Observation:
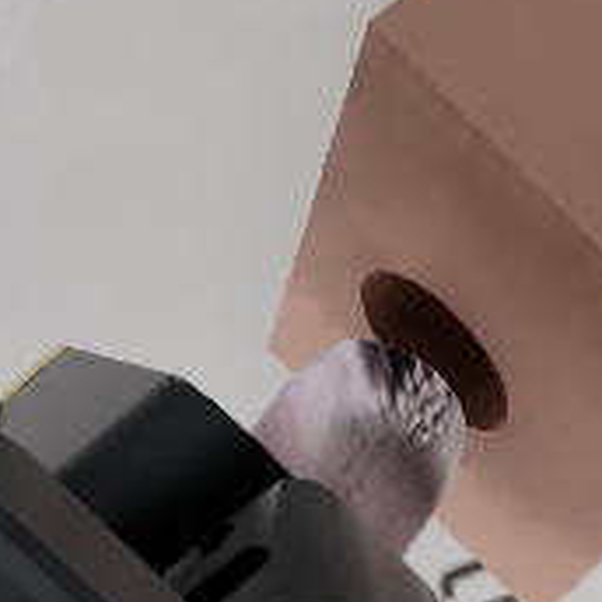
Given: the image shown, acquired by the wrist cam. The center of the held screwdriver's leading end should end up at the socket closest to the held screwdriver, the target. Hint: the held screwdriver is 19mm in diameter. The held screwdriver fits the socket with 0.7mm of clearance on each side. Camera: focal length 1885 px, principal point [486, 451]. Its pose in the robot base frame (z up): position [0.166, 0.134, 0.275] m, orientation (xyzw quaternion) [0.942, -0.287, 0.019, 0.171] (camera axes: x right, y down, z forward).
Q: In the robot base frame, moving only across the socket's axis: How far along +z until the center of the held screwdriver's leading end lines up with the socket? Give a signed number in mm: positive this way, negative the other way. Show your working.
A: Move down in the image ≈ -0.5 mm, along [0.14, -0.95, 0.27]
Move farther from the camera ≈ 0.1 mm, along [-0.44, -0.30, -0.84]
z: -0.5 × 0.27 + 0.1 × -0.84 = -0.2 mm
Answer: -0.2

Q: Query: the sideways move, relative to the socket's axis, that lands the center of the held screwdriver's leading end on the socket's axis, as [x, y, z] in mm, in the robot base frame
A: [-0.1, 0.4, -0.3]

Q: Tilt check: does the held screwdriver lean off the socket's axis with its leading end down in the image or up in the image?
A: up

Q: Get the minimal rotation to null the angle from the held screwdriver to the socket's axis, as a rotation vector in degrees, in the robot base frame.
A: [-3, -14, -6]

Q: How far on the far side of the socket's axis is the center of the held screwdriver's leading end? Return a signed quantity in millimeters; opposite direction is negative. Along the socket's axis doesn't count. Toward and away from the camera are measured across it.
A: -0.1

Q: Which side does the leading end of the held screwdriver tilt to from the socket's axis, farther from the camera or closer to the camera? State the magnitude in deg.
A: 11° farther

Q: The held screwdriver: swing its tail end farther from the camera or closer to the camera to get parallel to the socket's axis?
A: farther
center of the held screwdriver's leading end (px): [402, 385]
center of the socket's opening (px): [433, 352]
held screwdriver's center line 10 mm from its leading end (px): [353, 456]
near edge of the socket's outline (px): [464, 324]
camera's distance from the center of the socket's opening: 19.1 cm
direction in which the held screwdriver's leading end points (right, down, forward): [0.46, -0.71, 0.54]
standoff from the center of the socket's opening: 5.0 mm
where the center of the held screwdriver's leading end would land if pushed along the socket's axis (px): [436, 355]
